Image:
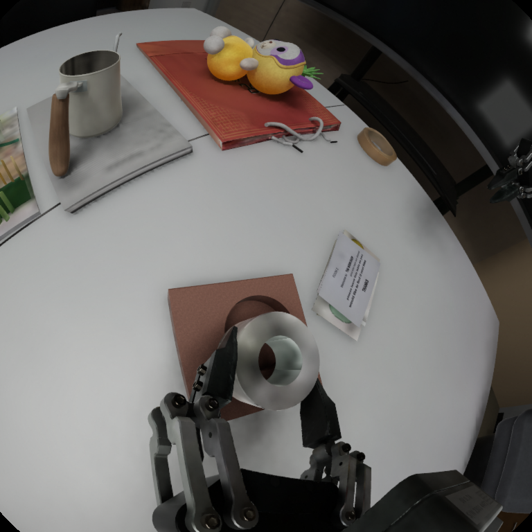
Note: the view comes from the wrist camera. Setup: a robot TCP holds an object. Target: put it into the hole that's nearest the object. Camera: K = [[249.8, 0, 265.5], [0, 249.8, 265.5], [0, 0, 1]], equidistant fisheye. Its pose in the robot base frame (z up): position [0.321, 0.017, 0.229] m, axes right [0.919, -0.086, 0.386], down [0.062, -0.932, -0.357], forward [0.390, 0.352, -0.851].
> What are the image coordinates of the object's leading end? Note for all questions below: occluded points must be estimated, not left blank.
[256, 361]
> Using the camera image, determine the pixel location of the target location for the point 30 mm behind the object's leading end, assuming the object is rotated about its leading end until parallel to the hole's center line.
[274, 360]
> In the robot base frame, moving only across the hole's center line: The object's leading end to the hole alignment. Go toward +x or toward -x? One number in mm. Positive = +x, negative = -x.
16.1
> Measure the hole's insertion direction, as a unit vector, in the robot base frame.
[0.00, 0.00, -1.00]
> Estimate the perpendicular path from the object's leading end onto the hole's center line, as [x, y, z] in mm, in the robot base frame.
[16.1, 24.1, 0.0]
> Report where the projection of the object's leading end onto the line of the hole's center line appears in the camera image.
[274, 328]
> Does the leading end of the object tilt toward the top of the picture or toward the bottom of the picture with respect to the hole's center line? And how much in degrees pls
up, 1.5°
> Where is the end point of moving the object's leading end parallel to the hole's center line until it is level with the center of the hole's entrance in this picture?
[246, 361]
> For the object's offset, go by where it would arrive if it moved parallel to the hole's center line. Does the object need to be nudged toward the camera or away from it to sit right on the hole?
Away from it
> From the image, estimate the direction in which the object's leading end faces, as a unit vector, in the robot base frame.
[-0.12, 0.01, -0.99]
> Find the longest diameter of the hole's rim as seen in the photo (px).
76 px
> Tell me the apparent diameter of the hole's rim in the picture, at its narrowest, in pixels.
70 px
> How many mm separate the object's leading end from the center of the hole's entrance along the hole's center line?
24.2 mm
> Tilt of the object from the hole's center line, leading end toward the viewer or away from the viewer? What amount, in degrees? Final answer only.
toward, 6.8°
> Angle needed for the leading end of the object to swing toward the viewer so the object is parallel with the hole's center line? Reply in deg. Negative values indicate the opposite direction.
-6.8
